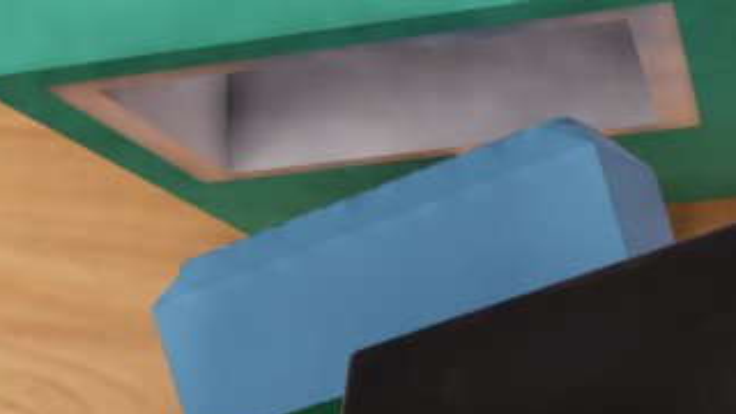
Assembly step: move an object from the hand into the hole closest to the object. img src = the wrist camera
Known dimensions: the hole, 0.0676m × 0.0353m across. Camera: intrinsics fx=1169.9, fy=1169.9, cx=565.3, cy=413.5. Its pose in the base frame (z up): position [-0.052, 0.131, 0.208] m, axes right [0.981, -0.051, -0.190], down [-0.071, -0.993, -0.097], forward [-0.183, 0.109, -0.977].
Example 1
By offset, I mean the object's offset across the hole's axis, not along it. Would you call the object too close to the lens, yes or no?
No
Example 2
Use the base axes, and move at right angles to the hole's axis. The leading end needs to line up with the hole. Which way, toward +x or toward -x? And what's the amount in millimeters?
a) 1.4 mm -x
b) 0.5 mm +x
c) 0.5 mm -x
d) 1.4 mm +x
d
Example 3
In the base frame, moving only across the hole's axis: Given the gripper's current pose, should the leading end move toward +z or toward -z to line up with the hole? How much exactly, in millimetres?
+z, 3.4 mm
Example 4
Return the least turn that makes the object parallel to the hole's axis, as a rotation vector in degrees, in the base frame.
[-9, 0, -12]
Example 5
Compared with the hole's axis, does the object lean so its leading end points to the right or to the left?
Left
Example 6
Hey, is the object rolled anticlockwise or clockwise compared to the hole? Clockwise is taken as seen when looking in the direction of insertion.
Anticlockwise
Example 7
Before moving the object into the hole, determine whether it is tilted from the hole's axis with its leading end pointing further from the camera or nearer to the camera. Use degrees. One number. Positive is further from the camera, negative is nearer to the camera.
-5
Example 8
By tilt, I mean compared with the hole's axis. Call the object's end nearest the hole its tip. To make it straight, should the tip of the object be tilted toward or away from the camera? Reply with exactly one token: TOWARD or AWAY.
AWAY
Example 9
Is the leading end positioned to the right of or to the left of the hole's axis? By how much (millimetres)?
Left, 0.2 mm
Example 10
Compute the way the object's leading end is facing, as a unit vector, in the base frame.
[-0.22, 0.96, 0.16]
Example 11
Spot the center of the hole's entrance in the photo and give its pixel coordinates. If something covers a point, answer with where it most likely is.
(398, 107)
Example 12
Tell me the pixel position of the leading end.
(399, 202)
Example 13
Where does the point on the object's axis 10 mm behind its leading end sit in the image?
(420, 272)
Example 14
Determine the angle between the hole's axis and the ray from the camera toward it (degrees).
69°
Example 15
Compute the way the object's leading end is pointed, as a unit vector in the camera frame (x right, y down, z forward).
[-0.29, -0.96, -0.01]
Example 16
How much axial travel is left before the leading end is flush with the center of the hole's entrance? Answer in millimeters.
12.0 mm
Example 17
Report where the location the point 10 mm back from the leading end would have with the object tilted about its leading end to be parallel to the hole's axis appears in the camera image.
(402, 273)
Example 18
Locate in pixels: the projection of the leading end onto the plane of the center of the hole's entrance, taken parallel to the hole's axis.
(396, 117)
